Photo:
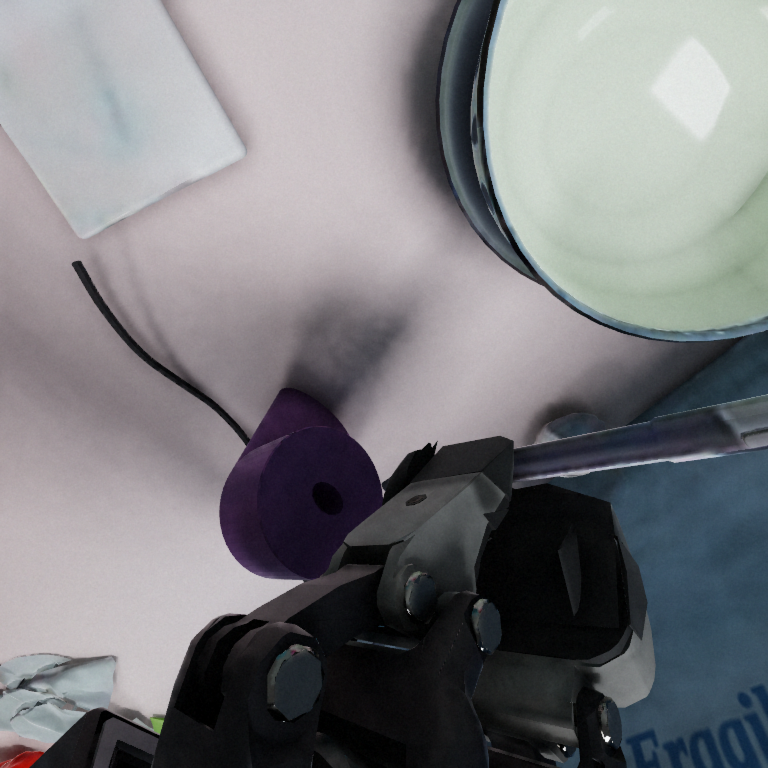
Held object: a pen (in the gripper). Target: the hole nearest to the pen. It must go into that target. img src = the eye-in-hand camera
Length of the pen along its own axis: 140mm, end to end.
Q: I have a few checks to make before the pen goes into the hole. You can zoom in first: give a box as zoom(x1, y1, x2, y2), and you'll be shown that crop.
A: zoom(300, 430, 420, 550)
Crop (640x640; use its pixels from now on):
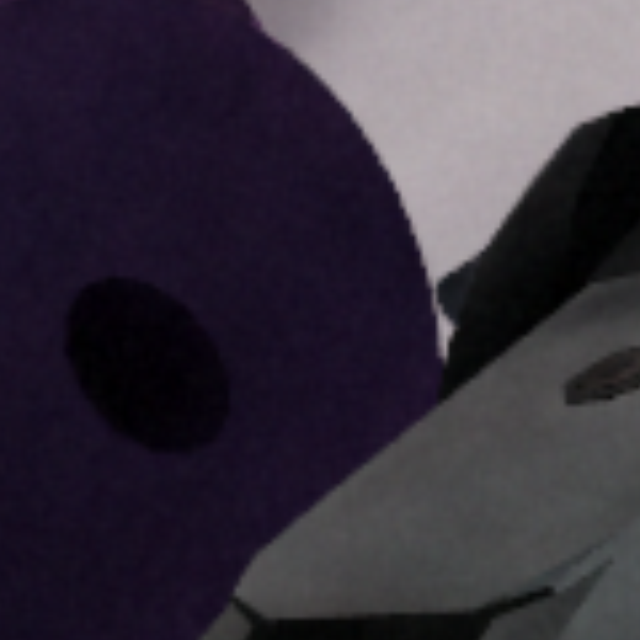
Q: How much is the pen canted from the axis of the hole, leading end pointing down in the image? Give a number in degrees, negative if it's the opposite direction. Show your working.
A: Leading end at (458, 306)
10 mm back along its center line: (571, 286)
If it were straight, that would be at (565, 284)
The difference has a component of 3.2 px down in the image
At about 16.62 px/mm, that's 3.2 / 16.62 = 0.2 mm
Its back end leans asin(0.2 / 10) = 1° that way, so its leading end points up in the image
=> -1
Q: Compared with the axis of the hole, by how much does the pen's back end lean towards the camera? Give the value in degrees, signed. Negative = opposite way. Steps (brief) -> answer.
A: Leading end at (458, 306)
10 mm back along its center line: (571, 286)
If it were straight, that would be at (565, 284)
The difference has a component of 5.4 px away from the camera
At about 11.41 px/mm, that's 5.4 / 11.41 = 0.5 mm
Its back end leans asin(0.5 / 10) = 3° that way, so its leading end points towards the camera
=> -3
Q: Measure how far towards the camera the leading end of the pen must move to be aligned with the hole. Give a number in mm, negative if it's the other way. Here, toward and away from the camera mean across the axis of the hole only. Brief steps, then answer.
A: Leading end at (458, 306), hole at (149, 365)
Gap along the axis ≈ 22.0 mm
Pushed straight in, it lands at (255, 347)
Its miss has a component of 107.2 px away from the camera
Scale that way ≈ 11.66 px/mm
Offset = 107.2 / 11.66 = 9.2 mm
=> 9.2
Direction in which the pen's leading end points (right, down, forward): [-0.70, 0.28, 0.66]
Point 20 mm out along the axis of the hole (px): (330, 328)
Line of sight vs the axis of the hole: 35 degrees
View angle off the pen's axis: 45 degrees
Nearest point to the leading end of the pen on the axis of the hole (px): (350, 324)
